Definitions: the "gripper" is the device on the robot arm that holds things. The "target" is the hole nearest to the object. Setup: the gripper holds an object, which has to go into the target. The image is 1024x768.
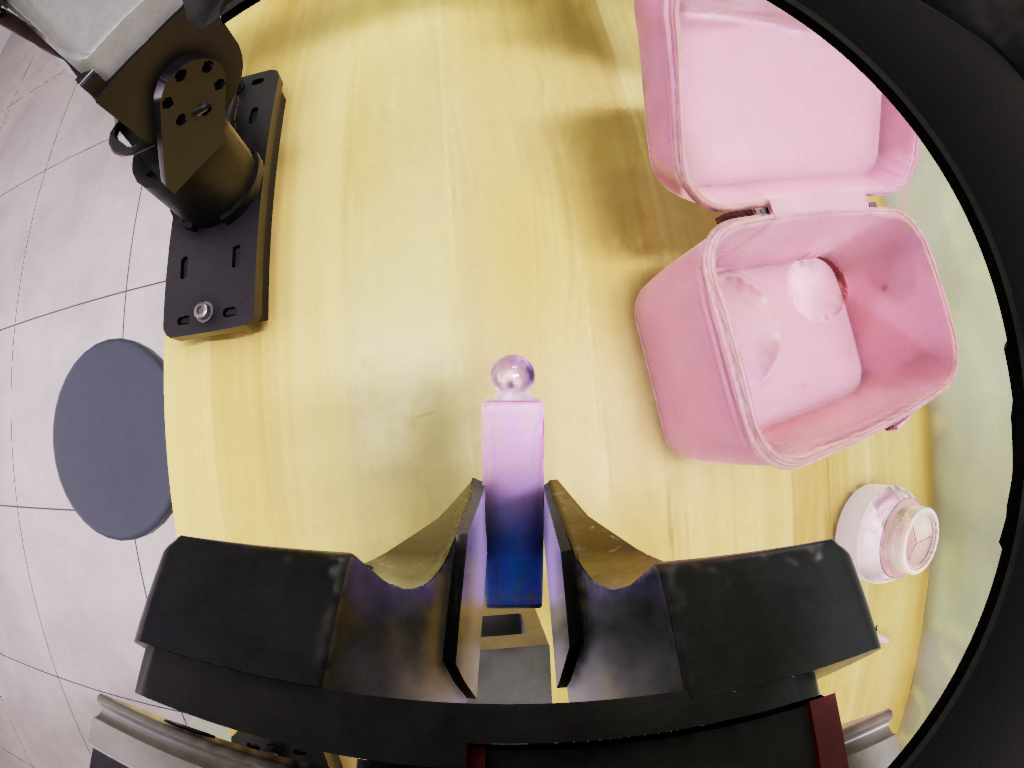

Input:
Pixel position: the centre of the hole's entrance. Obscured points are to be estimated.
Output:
[497, 624]
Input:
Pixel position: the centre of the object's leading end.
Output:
[513, 596]
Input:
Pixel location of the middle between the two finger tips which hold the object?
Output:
[512, 477]
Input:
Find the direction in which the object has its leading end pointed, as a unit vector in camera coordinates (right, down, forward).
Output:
[0.01, 1.00, 0.04]
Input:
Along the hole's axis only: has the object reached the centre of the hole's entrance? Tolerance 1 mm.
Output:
No
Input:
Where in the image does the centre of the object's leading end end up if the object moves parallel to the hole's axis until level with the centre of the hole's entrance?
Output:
[516, 631]
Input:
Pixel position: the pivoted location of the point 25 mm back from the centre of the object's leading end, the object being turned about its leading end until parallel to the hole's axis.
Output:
[509, 527]
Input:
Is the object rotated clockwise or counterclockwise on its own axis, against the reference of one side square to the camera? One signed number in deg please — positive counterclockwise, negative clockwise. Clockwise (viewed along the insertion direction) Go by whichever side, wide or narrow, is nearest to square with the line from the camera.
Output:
0
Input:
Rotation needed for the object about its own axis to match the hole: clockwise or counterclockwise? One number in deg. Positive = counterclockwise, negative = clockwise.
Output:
+5
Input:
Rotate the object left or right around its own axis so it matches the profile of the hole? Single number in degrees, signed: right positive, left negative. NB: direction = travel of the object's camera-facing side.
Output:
+5
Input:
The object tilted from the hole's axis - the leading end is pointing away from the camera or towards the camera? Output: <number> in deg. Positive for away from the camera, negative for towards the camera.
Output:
+8
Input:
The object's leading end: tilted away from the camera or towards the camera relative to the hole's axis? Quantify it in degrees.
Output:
8° away
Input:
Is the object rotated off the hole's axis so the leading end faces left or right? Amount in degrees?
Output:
3° left
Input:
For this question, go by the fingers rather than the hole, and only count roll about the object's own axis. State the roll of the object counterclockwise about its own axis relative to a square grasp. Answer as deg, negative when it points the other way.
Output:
0
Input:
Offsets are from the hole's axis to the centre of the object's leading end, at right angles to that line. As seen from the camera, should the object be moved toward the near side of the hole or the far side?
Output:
far
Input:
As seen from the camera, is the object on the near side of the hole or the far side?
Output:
near
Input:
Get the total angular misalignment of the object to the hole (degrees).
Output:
8
